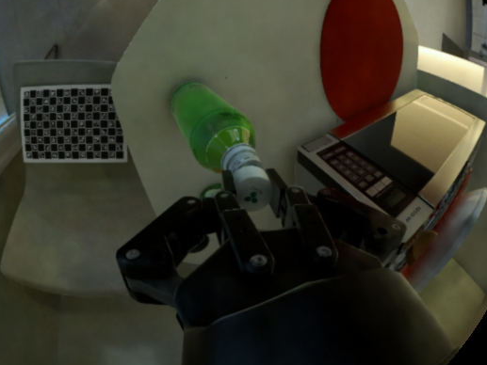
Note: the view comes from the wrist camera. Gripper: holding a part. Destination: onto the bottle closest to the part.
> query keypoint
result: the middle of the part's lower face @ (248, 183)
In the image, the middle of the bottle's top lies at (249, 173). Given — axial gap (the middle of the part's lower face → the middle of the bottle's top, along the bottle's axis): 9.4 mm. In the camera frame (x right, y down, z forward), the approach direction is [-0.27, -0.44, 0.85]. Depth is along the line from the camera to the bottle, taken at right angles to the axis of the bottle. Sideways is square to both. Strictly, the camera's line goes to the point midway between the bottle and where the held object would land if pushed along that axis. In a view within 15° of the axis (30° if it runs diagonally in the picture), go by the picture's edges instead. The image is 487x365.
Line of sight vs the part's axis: 31 degrees
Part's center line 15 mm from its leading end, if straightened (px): (258, 195)
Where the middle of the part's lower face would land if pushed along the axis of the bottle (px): (243, 176)
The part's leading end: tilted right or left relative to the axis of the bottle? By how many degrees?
Right, 9 degrees
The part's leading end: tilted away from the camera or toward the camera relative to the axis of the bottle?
Away
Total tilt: 19 degrees
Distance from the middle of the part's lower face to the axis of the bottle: 0.0051 m
